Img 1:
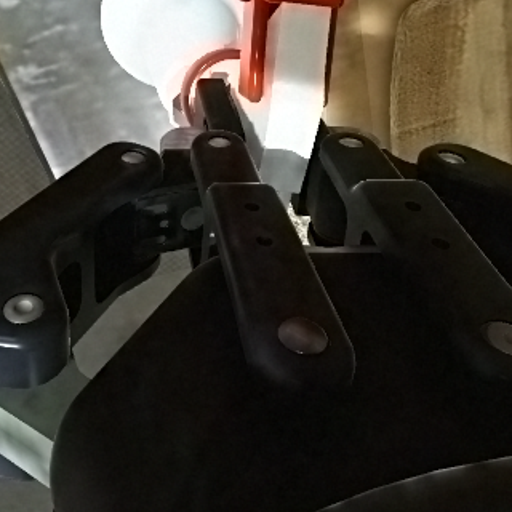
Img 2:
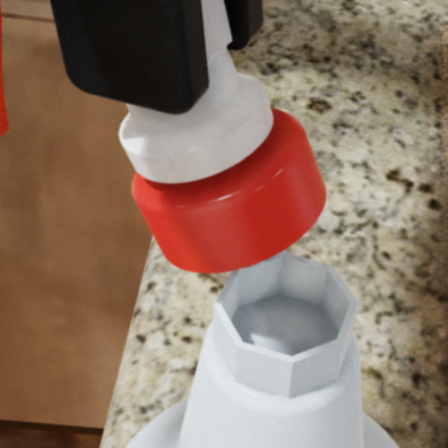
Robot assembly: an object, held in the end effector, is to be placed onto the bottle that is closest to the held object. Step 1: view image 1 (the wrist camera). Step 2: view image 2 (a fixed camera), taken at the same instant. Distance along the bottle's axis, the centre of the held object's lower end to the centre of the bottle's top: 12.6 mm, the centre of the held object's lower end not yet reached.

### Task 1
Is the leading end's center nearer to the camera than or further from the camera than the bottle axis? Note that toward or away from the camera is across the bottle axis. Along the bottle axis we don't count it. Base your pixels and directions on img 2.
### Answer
Further
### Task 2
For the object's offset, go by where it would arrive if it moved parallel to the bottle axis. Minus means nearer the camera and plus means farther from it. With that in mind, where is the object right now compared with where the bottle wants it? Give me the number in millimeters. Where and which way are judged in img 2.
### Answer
+11 mm
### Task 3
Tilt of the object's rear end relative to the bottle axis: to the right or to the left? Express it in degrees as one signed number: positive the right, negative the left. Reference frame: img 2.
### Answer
-22
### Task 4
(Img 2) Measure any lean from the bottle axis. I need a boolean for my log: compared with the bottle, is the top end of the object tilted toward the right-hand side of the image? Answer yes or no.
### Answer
no
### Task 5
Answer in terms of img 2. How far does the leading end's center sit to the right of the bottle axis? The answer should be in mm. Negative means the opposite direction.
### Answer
-10
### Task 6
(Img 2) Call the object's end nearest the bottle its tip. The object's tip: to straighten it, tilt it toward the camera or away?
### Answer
Away, by 9°.
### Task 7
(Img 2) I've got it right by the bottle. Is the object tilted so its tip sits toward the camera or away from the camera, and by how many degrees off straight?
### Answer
Tip toward the camera, 9°
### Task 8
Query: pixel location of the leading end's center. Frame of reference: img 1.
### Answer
(227, 95)
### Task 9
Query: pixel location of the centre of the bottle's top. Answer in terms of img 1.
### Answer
(203, 108)
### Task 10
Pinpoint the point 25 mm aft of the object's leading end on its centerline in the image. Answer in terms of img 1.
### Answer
(240, 104)
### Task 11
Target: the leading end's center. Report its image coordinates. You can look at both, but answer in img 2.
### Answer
(243, 214)
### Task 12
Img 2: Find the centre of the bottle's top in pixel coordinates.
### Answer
(287, 304)
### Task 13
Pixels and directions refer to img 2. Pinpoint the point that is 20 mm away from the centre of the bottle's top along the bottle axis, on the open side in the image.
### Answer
(294, 232)
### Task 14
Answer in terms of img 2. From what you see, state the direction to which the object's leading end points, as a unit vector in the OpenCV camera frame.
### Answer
[0.24, 0.75, 0.61]
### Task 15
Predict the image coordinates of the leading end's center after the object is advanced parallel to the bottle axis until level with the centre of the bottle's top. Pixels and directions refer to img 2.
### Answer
(240, 259)
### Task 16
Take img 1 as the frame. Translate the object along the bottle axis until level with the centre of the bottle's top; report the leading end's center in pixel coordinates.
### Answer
(222, 78)
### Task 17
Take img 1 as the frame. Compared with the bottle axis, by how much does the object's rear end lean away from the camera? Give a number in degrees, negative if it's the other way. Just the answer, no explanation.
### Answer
-23
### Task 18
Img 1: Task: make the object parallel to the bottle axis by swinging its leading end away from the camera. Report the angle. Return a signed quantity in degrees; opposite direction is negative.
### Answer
-23
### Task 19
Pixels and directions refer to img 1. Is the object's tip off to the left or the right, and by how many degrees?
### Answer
The left, 6°
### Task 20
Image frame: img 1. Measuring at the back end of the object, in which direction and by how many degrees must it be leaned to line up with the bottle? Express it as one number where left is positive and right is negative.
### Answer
+6°
